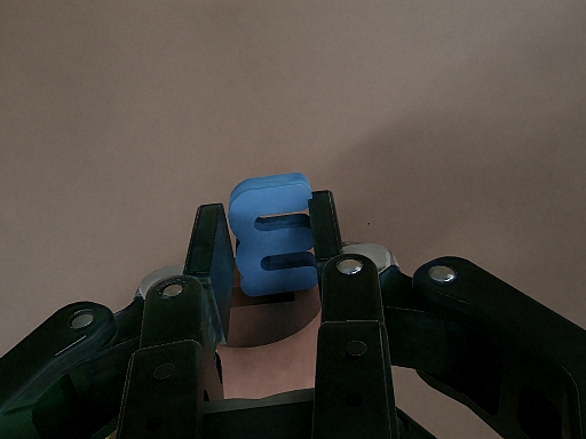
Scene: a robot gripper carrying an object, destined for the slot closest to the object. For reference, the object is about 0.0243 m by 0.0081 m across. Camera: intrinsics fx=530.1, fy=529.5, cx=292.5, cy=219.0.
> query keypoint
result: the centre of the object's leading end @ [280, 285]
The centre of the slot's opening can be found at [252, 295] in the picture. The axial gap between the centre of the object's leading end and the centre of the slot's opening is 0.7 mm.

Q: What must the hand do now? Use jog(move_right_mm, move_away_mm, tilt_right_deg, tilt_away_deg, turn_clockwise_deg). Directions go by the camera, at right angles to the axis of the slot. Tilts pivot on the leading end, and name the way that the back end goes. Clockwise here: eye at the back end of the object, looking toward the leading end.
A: jog(-9.1, -1.5, 0, 0, 1)
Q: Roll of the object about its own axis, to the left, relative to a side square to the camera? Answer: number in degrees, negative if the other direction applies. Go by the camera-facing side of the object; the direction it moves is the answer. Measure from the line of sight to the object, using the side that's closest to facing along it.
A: 1
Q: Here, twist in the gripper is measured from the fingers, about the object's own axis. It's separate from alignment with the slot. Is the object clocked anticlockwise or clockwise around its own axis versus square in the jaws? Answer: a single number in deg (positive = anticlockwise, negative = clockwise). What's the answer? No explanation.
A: 1
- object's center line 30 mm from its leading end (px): [270, 202]
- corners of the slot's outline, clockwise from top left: [211, 289], [293, 281], [294, 301], [209, 309]
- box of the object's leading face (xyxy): [246, 274, 316, 298]
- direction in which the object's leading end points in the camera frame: [0.09, 0.86, 0.51]
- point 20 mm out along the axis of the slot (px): [243, 241]
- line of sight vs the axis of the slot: 52°
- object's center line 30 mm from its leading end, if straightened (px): [269, 202]
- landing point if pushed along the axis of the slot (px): [280, 287]
